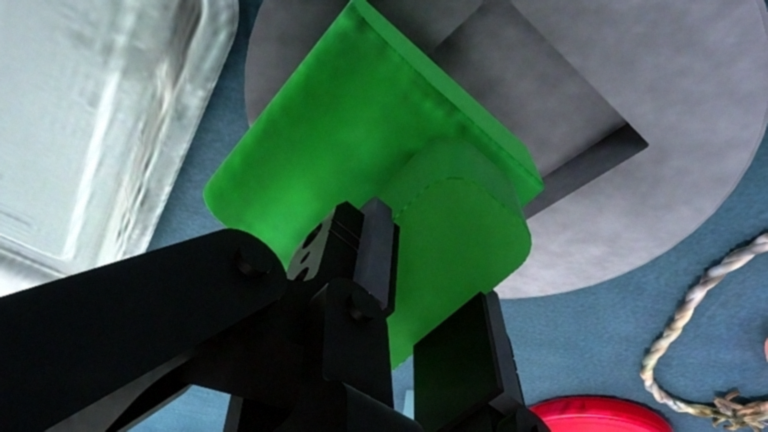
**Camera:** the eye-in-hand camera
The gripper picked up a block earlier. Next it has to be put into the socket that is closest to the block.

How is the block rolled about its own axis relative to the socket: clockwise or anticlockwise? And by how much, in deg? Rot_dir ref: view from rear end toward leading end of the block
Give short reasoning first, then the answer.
Across its leading end, its midline runs from [282, 86] to [448, 221]
Matched to the socket, that would run from [283, 84] to [446, 223]
So it's rolled about 1° anticlockwise
=> anticlockwise, 1°
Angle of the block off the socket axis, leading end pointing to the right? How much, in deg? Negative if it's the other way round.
-5
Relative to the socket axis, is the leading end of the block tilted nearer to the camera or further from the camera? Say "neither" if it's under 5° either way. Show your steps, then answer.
If it were straight, the block would be seen about 39° from end-on
It's seen about 23° from end-on
Its rear end leans 39 - 23 = 16° nearer to the camera, so its leading end points further from the camera
=> further
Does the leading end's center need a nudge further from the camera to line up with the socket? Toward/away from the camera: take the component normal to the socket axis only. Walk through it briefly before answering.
Leading end at [369, 157], socket at [486, 143]
Gap along the axis ≈ 18.2 mm
Pushed straight in, it lands at [379, 122]
Its miss has a component of 4.4 px nearer to the camera
Scale that way ≈ 2.64 px/mm
Offset = 4.4 / 2.64 = 1.7 mm
=> yes
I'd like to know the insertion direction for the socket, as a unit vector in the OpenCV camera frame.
[0.15, -0.68, 0.71]
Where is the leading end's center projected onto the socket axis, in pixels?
[484, 180]
